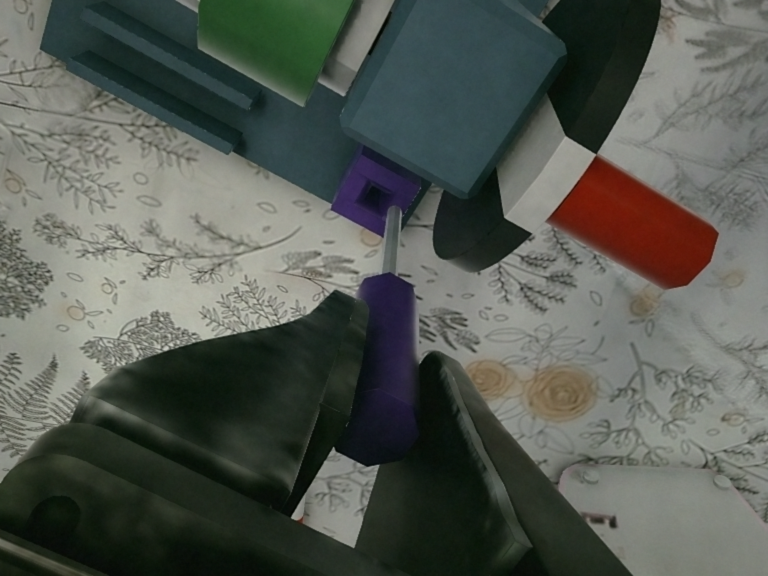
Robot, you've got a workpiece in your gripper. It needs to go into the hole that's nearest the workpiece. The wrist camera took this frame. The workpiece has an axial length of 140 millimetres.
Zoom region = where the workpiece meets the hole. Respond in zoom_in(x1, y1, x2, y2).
zoom_in(320, 130, 460, 270)
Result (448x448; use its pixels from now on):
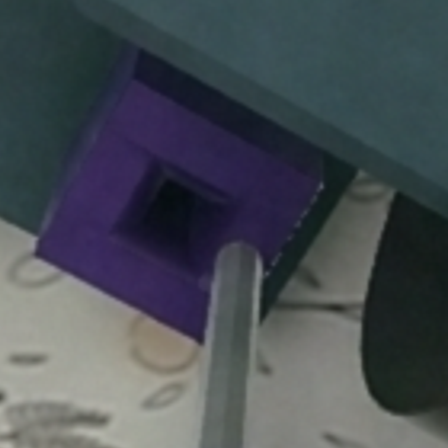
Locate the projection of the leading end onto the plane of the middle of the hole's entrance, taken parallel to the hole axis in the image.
[240, 241]
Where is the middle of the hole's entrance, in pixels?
[175, 220]
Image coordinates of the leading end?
[239, 258]
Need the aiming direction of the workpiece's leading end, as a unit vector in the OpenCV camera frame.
[0.04, -0.39, 0.92]
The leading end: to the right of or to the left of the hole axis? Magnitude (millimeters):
right, 8.1 mm
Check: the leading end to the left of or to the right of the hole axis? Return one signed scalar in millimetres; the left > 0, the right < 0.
-8.1
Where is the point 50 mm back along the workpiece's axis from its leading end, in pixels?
[224, 402]
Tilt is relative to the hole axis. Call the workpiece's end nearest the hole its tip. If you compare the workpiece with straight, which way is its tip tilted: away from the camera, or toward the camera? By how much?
Away from the camera, 7 degrees
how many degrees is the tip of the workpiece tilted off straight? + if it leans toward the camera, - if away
-7°
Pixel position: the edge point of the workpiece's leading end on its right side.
[259, 261]
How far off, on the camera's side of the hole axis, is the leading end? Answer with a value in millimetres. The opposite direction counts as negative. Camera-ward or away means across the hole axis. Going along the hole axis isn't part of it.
-1.5
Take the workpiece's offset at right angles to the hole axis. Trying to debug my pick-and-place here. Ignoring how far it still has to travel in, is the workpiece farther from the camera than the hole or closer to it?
Farther
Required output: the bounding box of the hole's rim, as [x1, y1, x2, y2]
[112, 160, 239, 279]
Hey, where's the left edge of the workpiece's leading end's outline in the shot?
[219, 255]
